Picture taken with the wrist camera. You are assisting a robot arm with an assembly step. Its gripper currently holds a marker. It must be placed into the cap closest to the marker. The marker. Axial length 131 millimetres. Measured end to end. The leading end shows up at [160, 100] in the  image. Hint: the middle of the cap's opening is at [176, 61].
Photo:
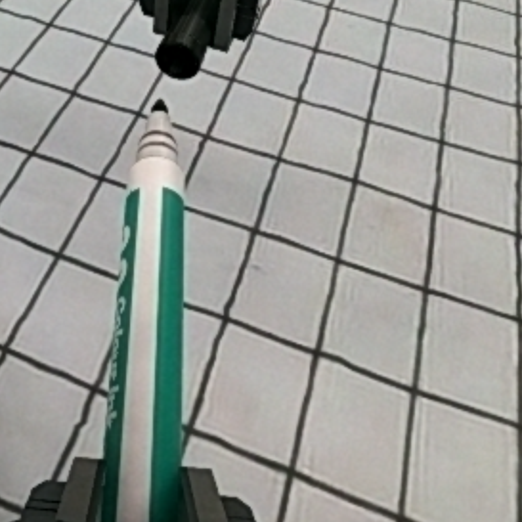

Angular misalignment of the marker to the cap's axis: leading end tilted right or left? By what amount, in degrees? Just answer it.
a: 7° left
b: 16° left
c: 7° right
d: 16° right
b
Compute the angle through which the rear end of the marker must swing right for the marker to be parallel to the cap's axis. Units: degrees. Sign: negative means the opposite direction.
-16
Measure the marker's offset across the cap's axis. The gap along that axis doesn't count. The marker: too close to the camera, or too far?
Too close
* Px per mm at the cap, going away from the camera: 2.2
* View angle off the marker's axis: 44°
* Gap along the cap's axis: 22.3 mm
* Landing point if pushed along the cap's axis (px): [180, 57]
